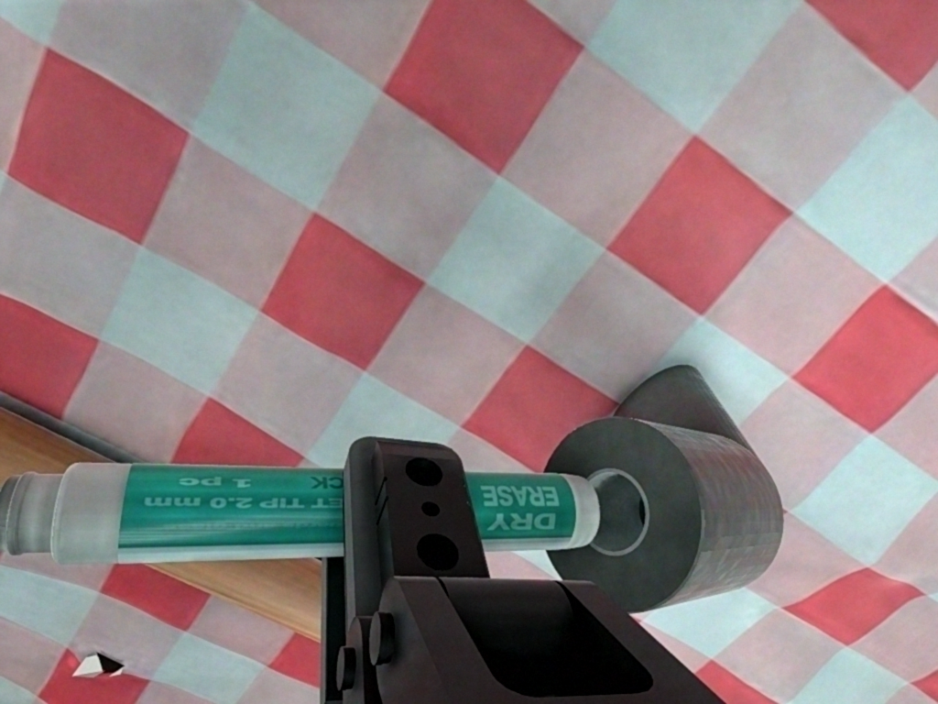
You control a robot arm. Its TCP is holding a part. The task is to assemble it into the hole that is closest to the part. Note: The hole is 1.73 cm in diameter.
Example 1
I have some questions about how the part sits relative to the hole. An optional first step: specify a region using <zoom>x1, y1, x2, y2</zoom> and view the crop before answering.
<zoom>350, 400, 630, 680</zoom>
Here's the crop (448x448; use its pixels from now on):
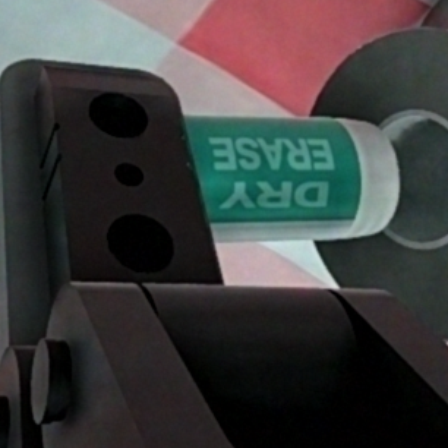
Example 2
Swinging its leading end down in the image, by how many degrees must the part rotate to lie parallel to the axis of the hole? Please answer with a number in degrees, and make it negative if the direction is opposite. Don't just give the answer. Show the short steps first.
Leading end at (371, 177)
20 mm back along its center line: (245, 177)
If it were straight, that would be at (281, 178)
The difference has a component of 0.6 px up in the image
At about 7.93 px/mm, that's 0.6 / 7.93 = 0.1 mm
Its rear end leans asin(0.1 / 20) = 0° that way
Final answer: 0
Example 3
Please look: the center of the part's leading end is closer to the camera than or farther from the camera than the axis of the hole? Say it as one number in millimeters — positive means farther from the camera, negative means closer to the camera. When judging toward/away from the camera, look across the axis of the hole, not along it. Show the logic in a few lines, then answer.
Leading end at (371, 177), hole at (416, 178)
Gap along the axis ≈ 4.4 mm
Pushed straight in, it lands at (389, 177)
Its miss has a component of 27.4 px farther from the camera
Scale that way ≈ 6.0 px/mm
Offset = 27.4 / 6.0 = 4.6 mm
Final answer: 4.6
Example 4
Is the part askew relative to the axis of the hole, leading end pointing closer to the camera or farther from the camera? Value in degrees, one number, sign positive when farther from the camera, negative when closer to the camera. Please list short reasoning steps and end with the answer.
If it were straight, the part would be seen about 35° from end-on
It's seen about 56° from end-on
Its rear end leans 56 - 35 = 21° farther from the camera, so its leading end points closer to the camera
Final answer: -21
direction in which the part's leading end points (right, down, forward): [0.92, 0.10, 0.39]
